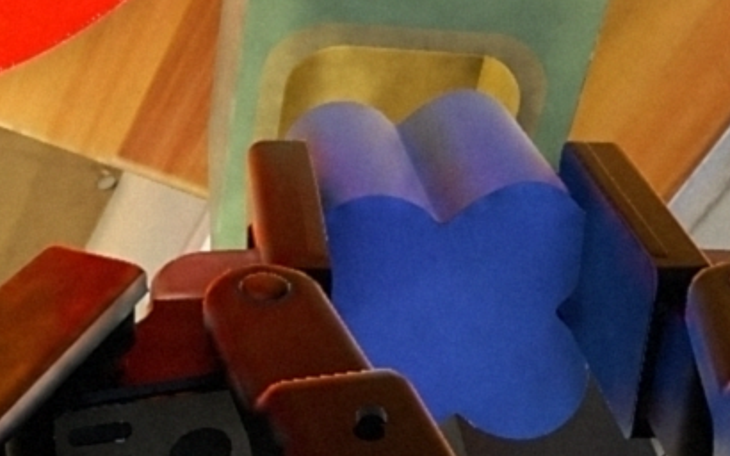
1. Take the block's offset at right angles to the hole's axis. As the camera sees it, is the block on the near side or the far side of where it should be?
the far side
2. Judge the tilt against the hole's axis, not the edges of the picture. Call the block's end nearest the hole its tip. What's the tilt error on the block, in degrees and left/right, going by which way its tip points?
4° left
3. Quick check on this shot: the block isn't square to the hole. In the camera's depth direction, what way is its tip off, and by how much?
Away from the camera, 14°
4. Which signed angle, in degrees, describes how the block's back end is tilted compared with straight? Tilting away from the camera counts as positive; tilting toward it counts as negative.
-14°
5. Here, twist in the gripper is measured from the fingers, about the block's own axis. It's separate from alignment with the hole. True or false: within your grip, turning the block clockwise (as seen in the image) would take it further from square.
False
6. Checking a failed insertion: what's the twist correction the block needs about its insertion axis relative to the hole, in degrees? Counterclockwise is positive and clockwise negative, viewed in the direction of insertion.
-10°
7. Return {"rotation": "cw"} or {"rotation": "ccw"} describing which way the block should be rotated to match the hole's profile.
{"rotation": "cw"}
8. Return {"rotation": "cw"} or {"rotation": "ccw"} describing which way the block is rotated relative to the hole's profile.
{"rotation": "ccw"}
